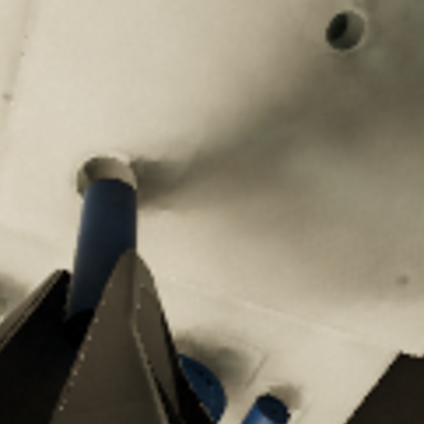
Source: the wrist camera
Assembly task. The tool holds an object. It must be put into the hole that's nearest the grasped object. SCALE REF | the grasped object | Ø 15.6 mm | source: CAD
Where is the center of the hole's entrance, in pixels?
(105, 184)

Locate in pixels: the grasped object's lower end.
(110, 199)

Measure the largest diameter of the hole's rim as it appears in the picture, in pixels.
60

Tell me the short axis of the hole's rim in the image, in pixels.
54

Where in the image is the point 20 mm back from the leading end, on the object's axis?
(107, 245)

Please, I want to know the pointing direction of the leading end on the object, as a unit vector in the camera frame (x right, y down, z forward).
[0.00, -0.64, 0.77]

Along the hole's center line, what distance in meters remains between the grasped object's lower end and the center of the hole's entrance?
0.0052 m

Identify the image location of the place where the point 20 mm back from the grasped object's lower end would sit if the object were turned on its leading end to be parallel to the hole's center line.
(101, 233)

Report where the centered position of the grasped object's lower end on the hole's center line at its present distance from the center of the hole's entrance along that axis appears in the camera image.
(103, 191)

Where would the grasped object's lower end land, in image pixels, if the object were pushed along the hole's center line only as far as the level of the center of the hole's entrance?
(112, 192)

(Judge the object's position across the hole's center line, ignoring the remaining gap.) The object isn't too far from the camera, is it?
Yes, it is.

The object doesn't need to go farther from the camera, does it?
No, it doesn't.

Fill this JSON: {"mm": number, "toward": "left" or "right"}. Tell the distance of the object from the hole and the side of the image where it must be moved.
{"mm": 2.7, "toward": "left"}

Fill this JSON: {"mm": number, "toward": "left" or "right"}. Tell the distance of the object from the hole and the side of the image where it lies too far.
{"mm": 2.7, "toward": "right"}

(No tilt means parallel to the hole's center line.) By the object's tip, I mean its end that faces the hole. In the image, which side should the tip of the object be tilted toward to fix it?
Right

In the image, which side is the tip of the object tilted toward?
Left

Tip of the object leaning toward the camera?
Yes
